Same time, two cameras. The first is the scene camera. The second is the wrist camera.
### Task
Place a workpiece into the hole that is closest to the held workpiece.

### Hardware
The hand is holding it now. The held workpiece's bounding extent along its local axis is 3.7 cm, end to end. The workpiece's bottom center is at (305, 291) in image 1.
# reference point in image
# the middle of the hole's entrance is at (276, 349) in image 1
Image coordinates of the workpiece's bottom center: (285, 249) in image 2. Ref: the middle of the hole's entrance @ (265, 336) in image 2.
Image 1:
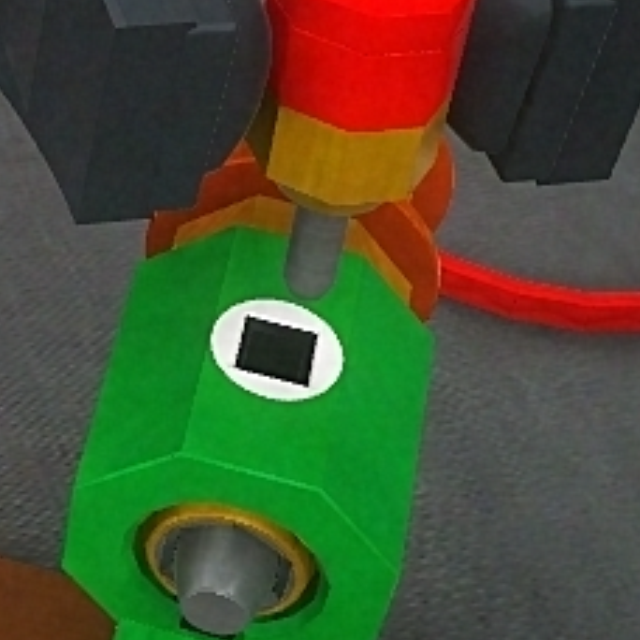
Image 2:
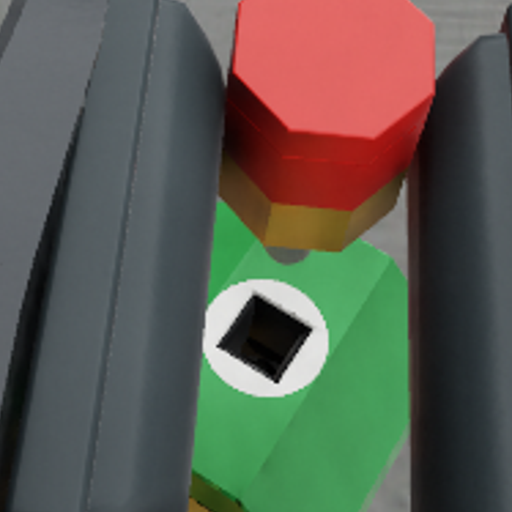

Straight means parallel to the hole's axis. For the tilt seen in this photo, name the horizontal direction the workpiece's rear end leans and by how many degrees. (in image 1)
Left, 3°
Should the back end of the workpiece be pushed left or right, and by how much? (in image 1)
Right, 3°
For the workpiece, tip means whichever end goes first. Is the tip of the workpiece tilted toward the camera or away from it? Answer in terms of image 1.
toward
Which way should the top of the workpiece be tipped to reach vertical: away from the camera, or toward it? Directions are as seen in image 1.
toward
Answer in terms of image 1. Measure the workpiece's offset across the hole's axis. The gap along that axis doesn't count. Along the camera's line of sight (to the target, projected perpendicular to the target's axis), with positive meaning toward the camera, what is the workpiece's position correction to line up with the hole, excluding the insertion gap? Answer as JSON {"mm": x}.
{"mm": -3}
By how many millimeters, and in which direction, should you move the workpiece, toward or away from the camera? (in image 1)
3 mm away from the camera
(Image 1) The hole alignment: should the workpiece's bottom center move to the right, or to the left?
left
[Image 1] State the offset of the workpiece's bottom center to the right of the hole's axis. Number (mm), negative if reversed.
1
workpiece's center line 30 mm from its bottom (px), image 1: (363, 29)
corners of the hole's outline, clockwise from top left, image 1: (249, 316), (315, 333), (304, 382), (237, 364)
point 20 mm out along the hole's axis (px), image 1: (315, 209)
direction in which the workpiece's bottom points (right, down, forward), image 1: [-0.05, 0.82, 0.58]
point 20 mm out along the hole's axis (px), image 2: (292, 228)
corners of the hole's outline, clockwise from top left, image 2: (255, 295), (309, 328), (276, 379), (220, 344)
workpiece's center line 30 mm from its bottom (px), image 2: (324, 91)
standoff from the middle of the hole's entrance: 12 mm
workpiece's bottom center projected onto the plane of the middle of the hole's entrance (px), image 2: (270, 311)
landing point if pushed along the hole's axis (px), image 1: (282, 371)
